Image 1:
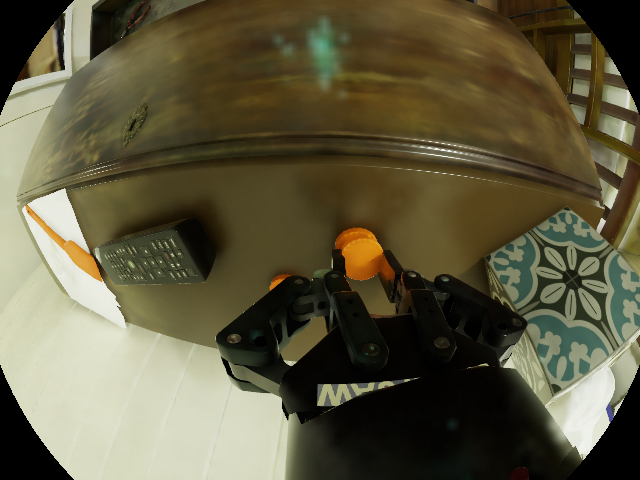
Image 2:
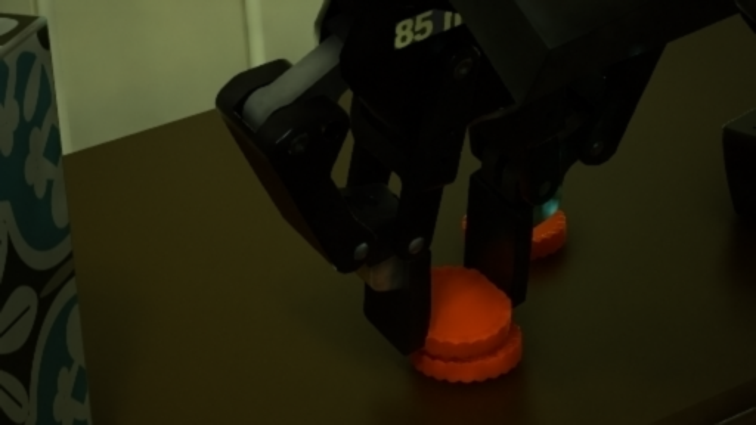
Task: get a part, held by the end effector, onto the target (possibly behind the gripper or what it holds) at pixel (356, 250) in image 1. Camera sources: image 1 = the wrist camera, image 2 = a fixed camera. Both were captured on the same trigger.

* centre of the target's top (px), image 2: (465, 334)

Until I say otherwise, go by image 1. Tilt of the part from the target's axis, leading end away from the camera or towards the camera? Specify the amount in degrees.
away, 14 deg

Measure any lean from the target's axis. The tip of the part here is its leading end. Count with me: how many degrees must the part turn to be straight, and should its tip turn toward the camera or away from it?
14 degrees, toward the camera.
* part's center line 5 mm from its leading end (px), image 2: (454, 307)
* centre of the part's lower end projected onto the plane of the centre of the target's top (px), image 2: (453, 336)

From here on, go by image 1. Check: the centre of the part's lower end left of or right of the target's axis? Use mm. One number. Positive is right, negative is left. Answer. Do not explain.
3

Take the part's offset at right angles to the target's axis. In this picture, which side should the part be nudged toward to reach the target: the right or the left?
It should be nudged toward the left.
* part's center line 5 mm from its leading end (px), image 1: (361, 259)
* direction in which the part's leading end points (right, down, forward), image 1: [0.02, -0.33, 0.94]
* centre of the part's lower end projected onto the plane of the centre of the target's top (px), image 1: (360, 252)
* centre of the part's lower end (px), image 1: (360, 256)
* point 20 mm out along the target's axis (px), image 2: (463, 272)

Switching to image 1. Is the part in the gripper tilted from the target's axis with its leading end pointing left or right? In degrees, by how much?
left, 6 deg

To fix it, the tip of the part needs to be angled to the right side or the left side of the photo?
It needs to be angled to the right side.
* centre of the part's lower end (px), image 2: (453, 320)
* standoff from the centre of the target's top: 5 mm
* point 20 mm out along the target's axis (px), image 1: (357, 268)

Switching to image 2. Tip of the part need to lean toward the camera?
Yes

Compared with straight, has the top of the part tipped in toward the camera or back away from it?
It has tipped 14 degrees in toward the camera.
